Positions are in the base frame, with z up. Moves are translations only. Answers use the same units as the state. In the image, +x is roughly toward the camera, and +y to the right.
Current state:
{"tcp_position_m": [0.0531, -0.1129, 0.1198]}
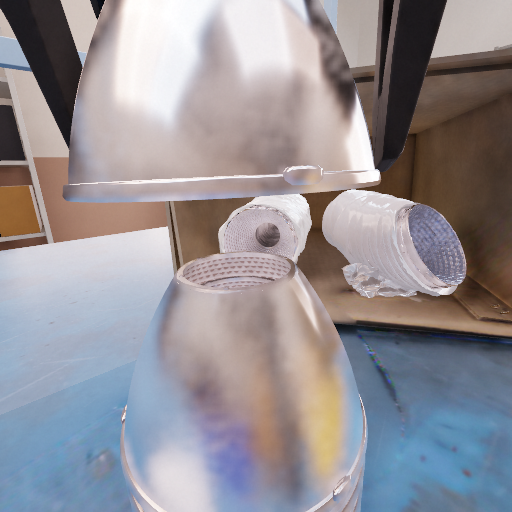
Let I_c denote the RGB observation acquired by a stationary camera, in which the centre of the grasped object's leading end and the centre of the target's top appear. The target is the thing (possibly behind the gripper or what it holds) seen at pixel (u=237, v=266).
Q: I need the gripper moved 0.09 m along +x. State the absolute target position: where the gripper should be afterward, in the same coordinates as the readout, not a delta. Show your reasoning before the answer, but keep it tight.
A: Now at [0.0531, -0.1129, 0.1198]
Move by [0.0900, 0.0000, 0.0000]
x: 0.0531 + 0.0900 = 0.1431
y: -0.1129 + 0.0000 = -0.1129
z: 0.1198 + 0.0000 = 0.1198
Final answer: [0.1431, -0.1129, 0.1198]

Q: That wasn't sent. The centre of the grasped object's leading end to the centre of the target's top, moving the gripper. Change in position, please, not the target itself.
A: [0.0026, 0.0012, -0.0204]
